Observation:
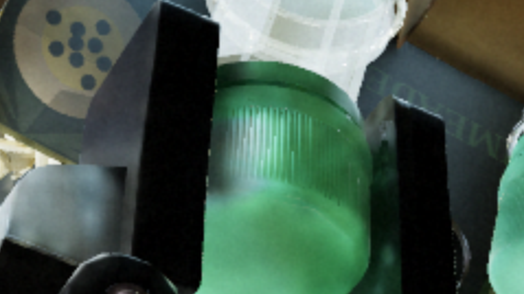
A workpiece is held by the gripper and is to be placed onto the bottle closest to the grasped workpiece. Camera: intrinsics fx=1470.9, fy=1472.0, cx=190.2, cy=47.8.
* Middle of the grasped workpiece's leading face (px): (259, 134)
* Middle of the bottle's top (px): (267, 99)
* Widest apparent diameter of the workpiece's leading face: 211 px
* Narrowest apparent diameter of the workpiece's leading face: 142 px
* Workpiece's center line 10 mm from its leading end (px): (257, 199)
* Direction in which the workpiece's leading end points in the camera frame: [0.06, -0.69, 0.72]
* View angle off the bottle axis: 54.9°
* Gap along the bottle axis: 6 mm
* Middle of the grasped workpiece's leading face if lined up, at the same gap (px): (255, 135)
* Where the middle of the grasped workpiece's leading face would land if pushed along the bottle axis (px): (271, 97)
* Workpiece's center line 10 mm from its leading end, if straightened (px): (236, 203)
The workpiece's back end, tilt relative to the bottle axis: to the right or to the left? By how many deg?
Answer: 11.8° right
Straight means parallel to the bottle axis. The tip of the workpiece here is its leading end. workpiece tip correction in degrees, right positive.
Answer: 11.8
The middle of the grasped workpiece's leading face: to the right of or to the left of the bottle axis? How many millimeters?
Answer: 0 mm
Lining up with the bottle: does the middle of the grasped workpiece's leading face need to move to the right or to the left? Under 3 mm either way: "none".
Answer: none
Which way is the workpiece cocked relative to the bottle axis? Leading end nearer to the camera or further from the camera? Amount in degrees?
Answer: 10.1° further
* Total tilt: 15.5°
